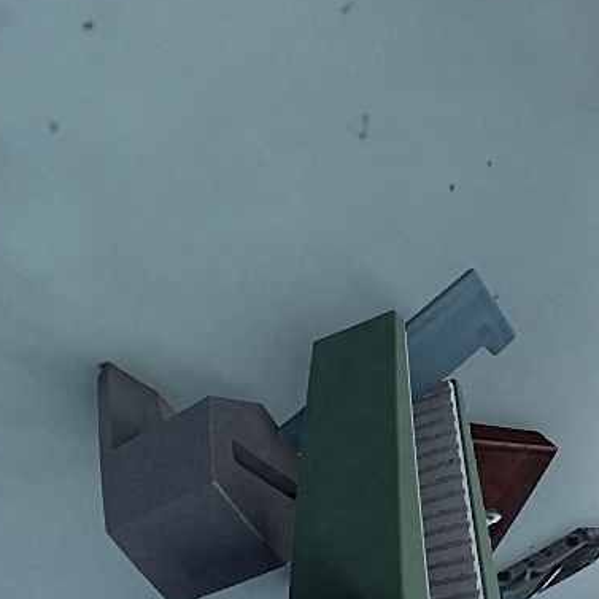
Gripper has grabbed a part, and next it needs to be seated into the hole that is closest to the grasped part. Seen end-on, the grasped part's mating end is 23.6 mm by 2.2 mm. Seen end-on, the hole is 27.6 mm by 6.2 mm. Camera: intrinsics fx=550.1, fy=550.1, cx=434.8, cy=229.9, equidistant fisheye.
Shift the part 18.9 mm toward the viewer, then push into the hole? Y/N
No. Tilt the part's back end 9 deg toward the bottom of the picture and 7 deg toward the viewer, pivoting on its leading end. Roll it 3 deg anticlockwise, as seen from its back end. Then make that move, and push it straight in.
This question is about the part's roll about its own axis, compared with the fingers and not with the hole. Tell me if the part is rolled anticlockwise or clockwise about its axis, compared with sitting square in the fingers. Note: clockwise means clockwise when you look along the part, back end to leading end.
clockwise
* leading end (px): (301, 454)
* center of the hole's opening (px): (271, 475)
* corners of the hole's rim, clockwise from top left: (231, 438), (303, 488), (307, 508), (233, 460)
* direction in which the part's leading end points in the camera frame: [-0.78, 0.61, -0.16]
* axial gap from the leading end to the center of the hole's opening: 1.3 mm
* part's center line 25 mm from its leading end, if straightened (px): (381, 411)
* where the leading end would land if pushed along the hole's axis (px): (297, 456)
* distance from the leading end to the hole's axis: 19.0 mm
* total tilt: 11 deg
